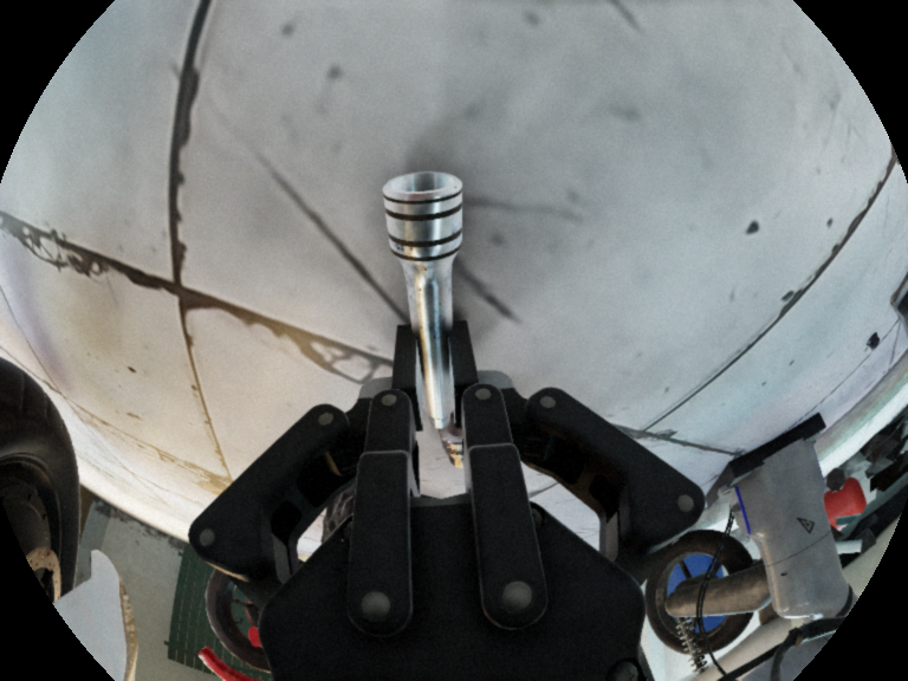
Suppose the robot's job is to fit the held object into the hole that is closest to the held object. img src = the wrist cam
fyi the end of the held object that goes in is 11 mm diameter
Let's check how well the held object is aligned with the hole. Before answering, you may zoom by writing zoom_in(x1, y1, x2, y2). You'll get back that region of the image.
zoom_in(380, 350, 500, 470)
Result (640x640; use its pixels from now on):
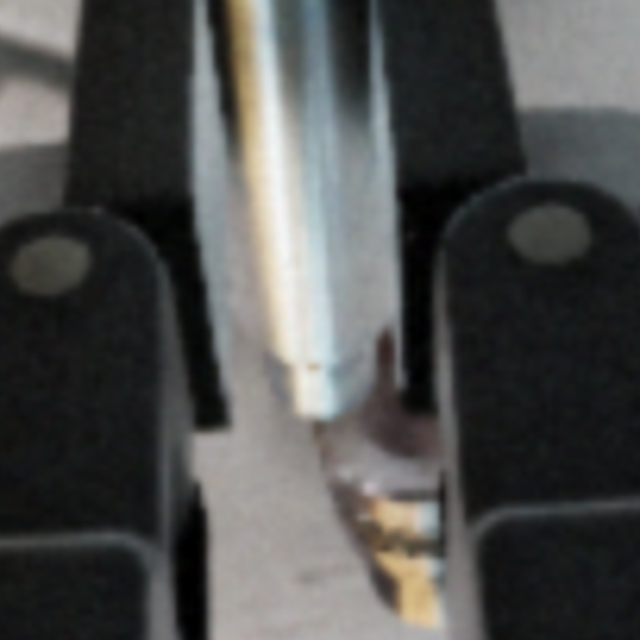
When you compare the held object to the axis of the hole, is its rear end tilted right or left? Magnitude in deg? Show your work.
Leading end at [321, 369]
50 mm back along its center line: [292, 33]
If it were straight, that would be at [238, 36]
The difference has a component of 52.9 px right
At about 12.88 px/mm, that's 52.9 / 12.88 = 4.1 mm
Its rear end leans asin(4.1 / 50) = 5° that way, so its leading end points left
So: right, 5°
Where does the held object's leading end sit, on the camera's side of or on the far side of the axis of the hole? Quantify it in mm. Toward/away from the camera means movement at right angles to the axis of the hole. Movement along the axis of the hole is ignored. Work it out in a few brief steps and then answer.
Leading end at [321, 369], hole at [417, 404]
Gap along the axis ≈ 5.5 mm
Pushed straight in, it lands at [328, 396]
Its miss has a component of 26.3 px away from the camera
Scale that way ≈ 8.4 px/mm
Offset = 26.3 / 8.4 = 3.1 mm
So: far side, 3.1 mm
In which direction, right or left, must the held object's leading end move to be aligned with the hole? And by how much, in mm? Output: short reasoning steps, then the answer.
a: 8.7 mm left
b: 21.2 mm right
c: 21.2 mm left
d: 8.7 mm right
Leading end at [321, 369], hole at [417, 404]
Gap along the axis ≈ 5.5 mm
Pushed straight in, it lands at [328, 396]
Its miss has a component of 85.8 px left
Scale that way ≈ 9.85 px/mm
Offset = 85.8 / 9.85 = 8.7 mm
So: d
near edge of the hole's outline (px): [430, 458]
